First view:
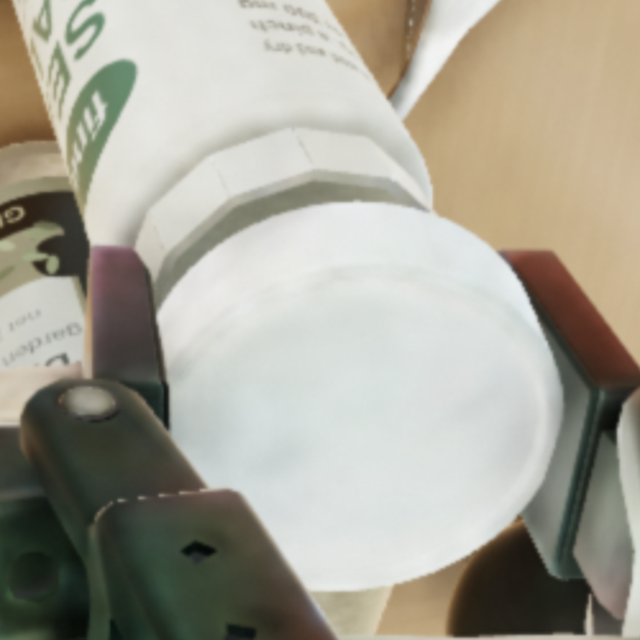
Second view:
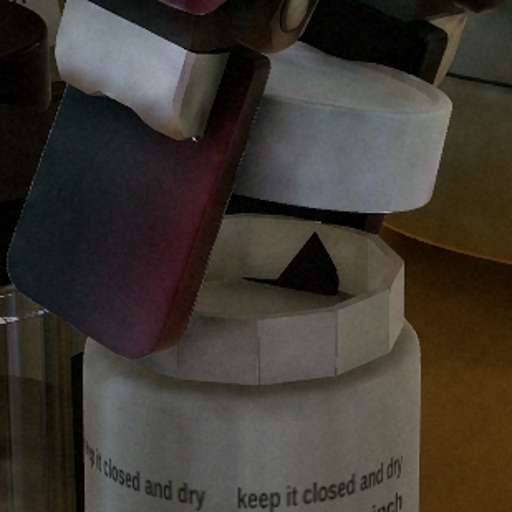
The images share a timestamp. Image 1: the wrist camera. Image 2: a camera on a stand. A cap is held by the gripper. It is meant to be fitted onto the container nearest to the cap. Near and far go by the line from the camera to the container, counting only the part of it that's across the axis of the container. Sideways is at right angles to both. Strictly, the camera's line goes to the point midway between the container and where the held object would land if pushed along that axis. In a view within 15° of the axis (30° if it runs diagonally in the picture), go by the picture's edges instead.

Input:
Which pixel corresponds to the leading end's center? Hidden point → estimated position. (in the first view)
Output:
(337, 373)
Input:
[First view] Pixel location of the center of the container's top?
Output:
(297, 301)
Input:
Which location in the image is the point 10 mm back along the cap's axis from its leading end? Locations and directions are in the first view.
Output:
(351, 430)
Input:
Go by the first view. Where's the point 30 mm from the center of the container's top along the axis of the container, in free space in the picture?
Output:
(390, 493)
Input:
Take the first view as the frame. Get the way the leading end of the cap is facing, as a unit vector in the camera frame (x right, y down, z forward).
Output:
[0.01, -0.58, 0.81]
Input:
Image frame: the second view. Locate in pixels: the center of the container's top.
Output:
(251, 264)
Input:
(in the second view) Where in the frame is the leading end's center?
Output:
(257, 161)
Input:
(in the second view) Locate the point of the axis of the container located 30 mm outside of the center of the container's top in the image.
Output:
(250, 22)
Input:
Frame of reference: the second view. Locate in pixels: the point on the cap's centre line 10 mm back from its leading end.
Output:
(274, 79)
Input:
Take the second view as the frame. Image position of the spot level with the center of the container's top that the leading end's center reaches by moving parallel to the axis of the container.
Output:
(257, 266)
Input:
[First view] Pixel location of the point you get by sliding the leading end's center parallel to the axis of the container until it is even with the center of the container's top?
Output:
(299, 295)
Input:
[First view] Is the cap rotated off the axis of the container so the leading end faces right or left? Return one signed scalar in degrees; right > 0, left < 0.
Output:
7
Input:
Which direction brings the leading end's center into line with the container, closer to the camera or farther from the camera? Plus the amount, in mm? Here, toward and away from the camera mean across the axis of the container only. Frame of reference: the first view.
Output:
Farther, 0.7 mm
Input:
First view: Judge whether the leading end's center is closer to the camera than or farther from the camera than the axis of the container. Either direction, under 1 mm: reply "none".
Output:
none
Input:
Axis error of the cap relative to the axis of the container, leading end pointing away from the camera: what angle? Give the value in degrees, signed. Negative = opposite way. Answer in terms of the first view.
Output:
12
